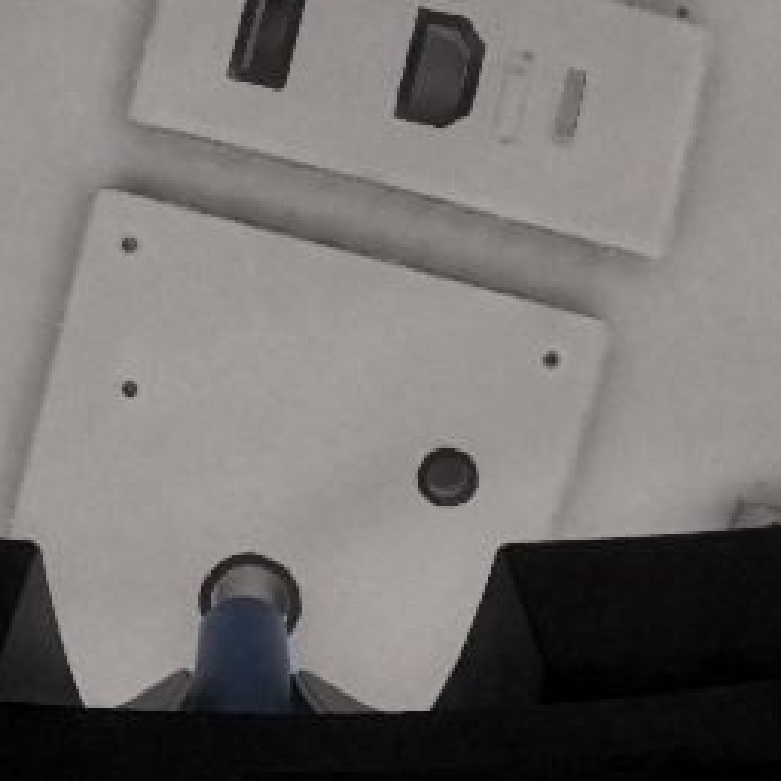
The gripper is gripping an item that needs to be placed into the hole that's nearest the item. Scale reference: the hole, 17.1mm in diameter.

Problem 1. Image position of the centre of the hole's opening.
(250, 603)

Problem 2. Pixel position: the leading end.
(242, 635)

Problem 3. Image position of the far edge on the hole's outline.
(237, 638)

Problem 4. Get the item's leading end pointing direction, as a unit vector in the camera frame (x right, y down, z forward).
[0.05, 0.01, 1.00]

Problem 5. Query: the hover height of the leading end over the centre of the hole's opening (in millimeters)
29.1

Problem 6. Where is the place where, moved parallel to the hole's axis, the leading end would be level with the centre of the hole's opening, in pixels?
(259, 588)

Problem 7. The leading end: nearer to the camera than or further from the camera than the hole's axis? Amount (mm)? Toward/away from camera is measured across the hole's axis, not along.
3.9 mm nearer

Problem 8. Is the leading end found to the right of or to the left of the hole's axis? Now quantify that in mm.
0.7 mm right
